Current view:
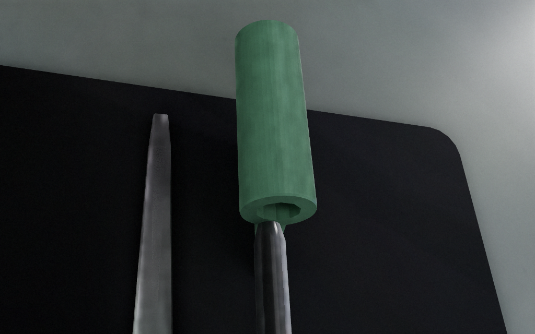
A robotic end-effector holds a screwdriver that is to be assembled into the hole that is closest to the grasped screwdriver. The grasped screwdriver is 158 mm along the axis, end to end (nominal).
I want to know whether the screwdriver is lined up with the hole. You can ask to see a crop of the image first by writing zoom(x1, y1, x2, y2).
zoom(180, 164, 350, 334)
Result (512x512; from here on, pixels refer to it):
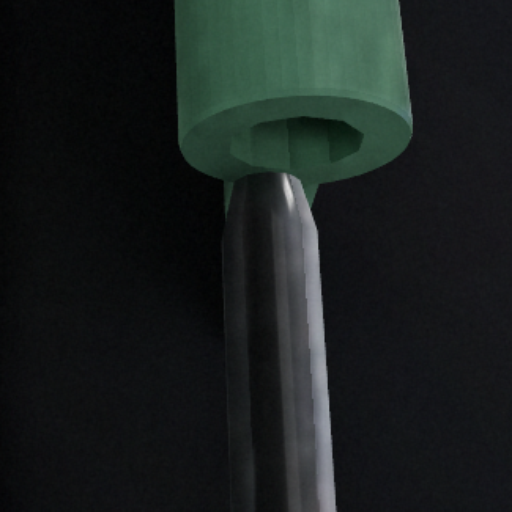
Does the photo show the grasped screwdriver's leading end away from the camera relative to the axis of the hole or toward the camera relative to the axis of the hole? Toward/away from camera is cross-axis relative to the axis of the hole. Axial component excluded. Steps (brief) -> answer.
Leading end at (266, 184), hole at (296, 144)
Gap along the axis ≈ 2.8 mm
Pushed straight in, it lands at (264, 154)
Its miss has a component of 8.3 px away from the camera
Scale that way ≈ 4.43 px/mm
Offset = 8.3 / 4.43 = 1.9 mm
Answer: Away
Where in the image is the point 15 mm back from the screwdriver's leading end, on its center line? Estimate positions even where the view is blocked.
(275, 355)
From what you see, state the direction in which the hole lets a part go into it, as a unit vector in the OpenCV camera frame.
[-0.05, -0.88, 0.47]
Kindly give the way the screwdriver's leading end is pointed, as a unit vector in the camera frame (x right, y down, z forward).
[-0.05, -0.88, 0.47]
